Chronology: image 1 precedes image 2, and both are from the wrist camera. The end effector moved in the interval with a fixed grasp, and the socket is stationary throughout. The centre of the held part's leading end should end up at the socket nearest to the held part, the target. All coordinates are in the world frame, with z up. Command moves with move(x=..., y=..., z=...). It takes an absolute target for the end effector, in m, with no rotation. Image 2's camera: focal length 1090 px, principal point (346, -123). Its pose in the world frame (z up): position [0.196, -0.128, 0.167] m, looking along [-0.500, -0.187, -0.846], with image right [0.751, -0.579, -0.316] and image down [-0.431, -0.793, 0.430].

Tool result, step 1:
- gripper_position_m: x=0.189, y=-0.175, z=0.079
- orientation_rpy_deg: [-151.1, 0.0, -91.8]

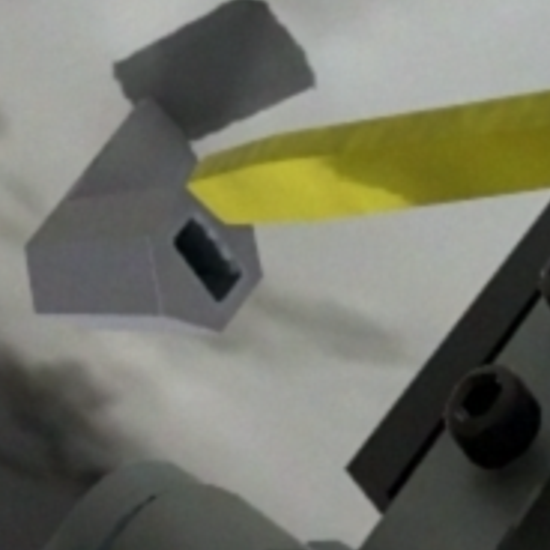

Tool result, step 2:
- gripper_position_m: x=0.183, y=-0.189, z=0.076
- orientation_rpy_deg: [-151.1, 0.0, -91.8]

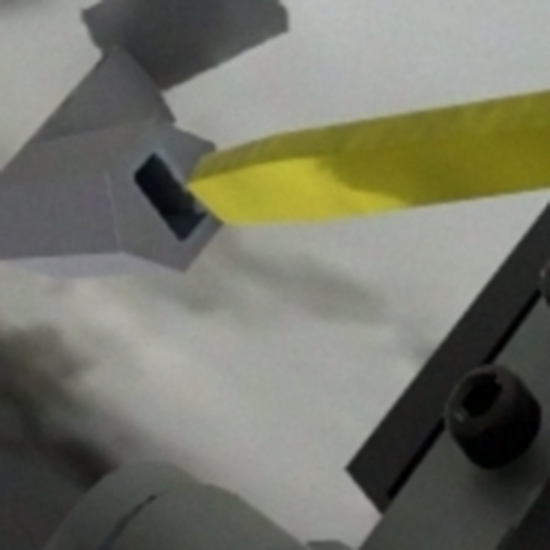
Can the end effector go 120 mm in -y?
move(x=0.183, y=-0.309, z=0.076)
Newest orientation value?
[-151.1, 0.0, -91.8]
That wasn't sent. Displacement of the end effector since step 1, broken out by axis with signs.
x=-0.006, y=-0.014, z=-0.003
